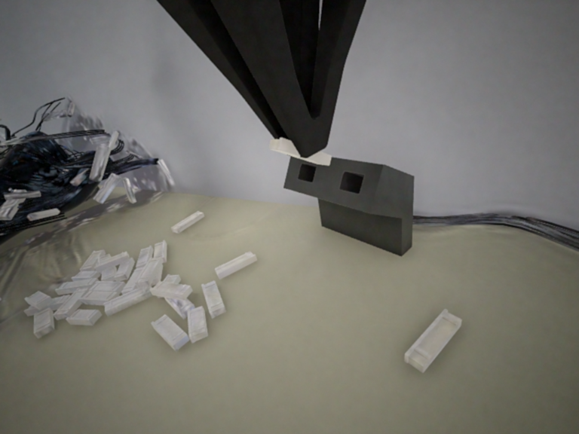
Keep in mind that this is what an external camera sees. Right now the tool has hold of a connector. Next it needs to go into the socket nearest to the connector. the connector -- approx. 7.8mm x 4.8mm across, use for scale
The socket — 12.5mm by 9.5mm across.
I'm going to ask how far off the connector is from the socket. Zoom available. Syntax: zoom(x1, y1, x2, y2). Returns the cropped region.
zoom(260, 100, 380, 220)
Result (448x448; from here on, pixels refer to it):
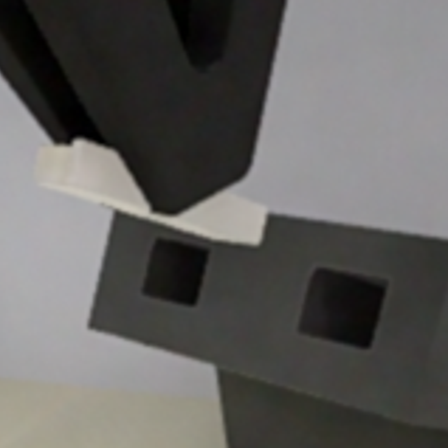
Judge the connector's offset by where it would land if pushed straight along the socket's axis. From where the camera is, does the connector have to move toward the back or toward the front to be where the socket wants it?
front
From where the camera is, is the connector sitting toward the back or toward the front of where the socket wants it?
back
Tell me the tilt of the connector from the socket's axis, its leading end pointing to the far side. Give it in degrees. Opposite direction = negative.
0
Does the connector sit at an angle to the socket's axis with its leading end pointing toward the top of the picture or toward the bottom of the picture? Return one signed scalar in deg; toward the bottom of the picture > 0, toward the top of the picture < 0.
0
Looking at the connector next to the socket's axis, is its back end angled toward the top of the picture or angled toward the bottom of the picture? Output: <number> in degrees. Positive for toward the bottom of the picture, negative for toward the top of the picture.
0
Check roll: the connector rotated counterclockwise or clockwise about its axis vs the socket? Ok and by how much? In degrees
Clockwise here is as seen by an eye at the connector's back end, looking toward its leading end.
Counterclockwise, 1 degree
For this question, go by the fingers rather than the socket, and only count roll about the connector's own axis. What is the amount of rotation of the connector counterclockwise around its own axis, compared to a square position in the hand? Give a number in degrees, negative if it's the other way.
1
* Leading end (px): [240, 223]
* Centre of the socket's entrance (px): [341, 307]
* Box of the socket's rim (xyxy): [295, 265, 389, 351]
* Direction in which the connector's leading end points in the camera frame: [0.72, 0.08, 0.69]
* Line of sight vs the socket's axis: 36 degrees
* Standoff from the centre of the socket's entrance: 16.4 mm
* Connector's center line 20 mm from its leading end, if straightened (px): [128, 187]
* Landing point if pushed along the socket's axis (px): [317, 248]
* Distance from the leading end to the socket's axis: 9.5 mm
